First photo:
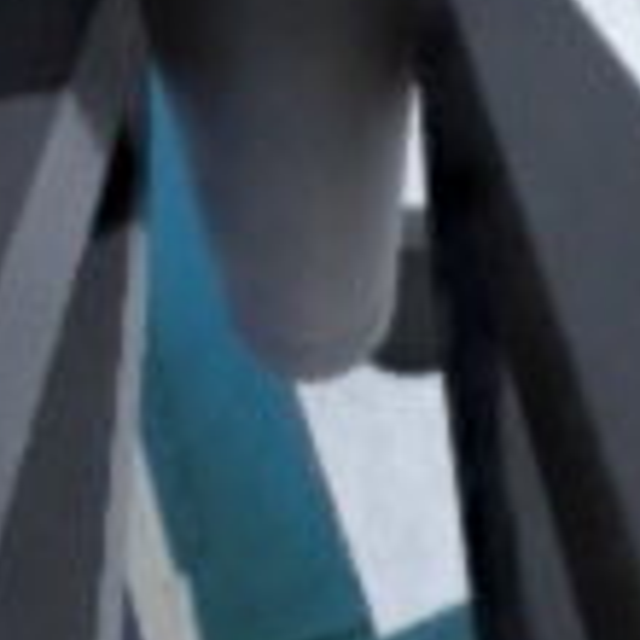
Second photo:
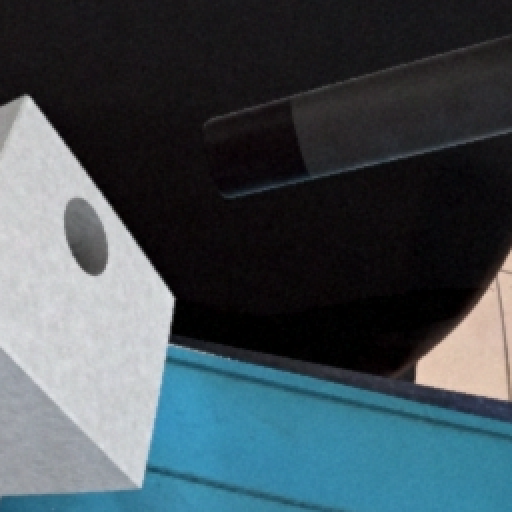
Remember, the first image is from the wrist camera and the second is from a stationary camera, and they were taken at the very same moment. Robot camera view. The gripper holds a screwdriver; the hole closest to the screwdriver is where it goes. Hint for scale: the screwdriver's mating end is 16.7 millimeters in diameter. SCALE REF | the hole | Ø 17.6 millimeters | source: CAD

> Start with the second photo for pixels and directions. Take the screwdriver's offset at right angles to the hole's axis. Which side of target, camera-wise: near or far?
Far.

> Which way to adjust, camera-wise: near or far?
Near.

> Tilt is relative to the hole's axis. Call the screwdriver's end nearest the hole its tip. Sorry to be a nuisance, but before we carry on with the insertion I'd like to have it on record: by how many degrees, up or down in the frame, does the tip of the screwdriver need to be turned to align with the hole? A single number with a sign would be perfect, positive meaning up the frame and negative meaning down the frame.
-4°

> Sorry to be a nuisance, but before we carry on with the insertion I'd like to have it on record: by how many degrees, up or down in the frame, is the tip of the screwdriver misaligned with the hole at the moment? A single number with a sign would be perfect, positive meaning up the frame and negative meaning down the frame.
+4°

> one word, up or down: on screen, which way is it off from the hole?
up
